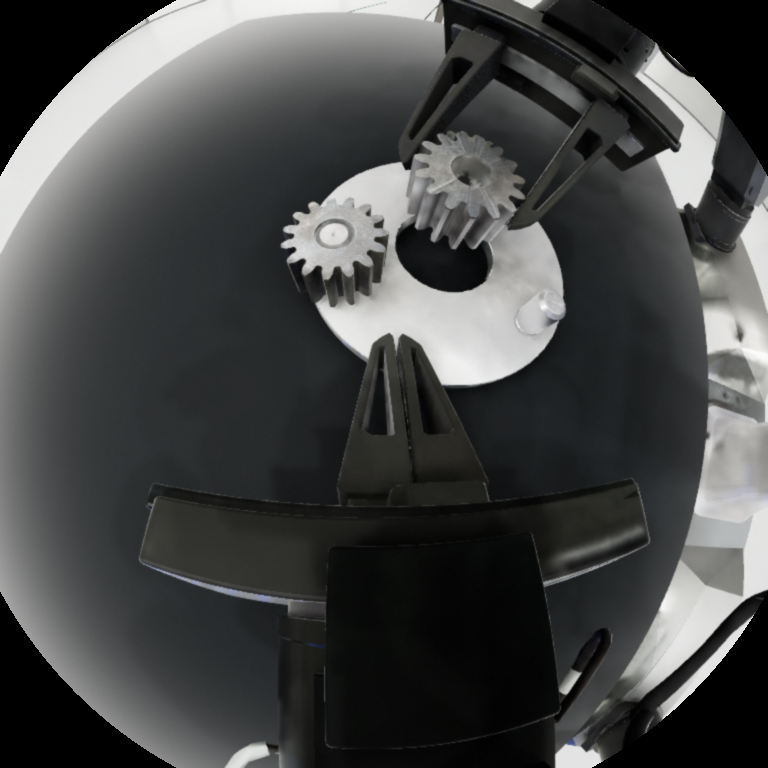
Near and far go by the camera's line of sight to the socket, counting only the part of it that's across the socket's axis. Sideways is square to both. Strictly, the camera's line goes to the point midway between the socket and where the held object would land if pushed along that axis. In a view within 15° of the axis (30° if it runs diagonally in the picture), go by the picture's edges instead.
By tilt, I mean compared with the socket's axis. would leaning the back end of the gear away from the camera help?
yes

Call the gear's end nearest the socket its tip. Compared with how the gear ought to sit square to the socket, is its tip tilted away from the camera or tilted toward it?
Away from the camera

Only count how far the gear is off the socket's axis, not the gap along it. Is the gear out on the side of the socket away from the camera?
Yes

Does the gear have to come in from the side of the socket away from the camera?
Yes

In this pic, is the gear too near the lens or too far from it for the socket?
Too far

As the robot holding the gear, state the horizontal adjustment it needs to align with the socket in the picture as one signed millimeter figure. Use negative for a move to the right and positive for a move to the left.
-3.6 mm

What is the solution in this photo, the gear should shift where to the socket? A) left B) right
B

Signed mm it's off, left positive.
3.6 mm
